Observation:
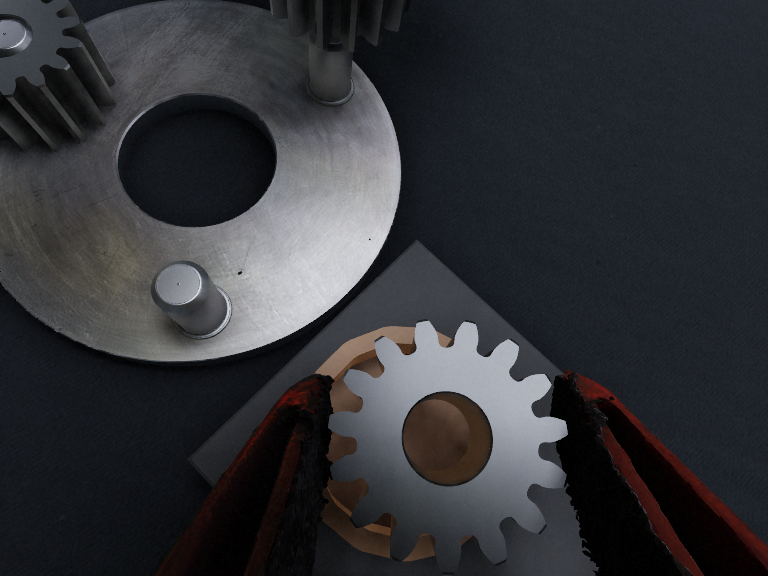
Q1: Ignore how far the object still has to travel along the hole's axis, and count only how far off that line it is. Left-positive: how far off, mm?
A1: -3.5 mm

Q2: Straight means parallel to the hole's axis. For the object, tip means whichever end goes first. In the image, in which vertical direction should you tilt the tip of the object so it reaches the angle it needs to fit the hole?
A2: Down

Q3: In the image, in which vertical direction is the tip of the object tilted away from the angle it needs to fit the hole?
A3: Up

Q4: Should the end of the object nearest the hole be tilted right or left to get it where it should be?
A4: left

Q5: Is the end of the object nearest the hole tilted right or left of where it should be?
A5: right

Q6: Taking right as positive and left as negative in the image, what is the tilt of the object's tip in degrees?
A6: 8°
